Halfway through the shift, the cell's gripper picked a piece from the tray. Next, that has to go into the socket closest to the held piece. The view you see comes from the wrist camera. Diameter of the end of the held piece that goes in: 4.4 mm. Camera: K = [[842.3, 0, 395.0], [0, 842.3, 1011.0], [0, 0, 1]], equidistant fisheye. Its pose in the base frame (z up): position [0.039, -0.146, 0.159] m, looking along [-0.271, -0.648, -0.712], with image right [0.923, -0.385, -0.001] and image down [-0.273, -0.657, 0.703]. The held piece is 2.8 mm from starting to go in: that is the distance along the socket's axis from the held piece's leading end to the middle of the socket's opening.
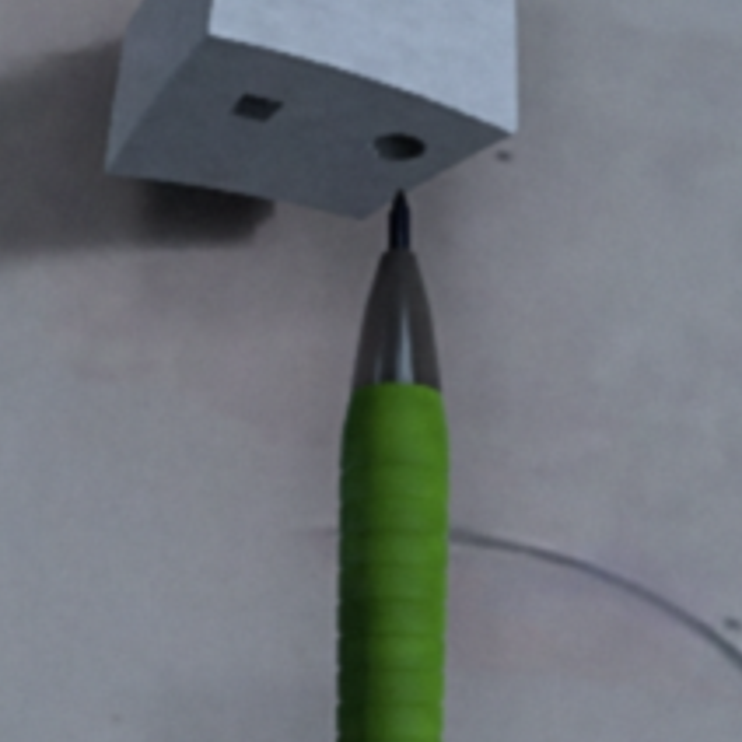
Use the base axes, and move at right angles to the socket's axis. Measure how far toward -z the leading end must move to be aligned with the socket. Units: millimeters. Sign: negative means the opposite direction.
-3.8
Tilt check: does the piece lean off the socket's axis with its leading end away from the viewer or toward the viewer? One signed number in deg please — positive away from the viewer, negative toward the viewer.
+1
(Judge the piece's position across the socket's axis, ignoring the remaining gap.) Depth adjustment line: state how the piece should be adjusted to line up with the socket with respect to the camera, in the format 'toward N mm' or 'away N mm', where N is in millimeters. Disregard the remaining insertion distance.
toward 4.0 mm
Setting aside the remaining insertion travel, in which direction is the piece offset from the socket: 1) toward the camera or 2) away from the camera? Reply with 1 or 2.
2
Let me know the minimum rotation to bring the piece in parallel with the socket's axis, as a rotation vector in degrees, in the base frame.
[1, -1, 0]
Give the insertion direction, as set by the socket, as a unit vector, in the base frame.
[0.39, 0.86, -0.33]
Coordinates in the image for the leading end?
(400, 189)
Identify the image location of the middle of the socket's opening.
(397, 147)
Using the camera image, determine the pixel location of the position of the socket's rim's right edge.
(426, 148)
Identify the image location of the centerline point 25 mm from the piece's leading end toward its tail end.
(394, 416)
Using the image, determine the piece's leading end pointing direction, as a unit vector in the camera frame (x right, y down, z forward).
[0.02, -0.91, -0.41]
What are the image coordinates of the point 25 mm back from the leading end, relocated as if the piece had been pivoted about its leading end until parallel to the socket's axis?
(392, 417)
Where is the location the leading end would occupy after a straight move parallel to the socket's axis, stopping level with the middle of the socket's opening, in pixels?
(401, 167)
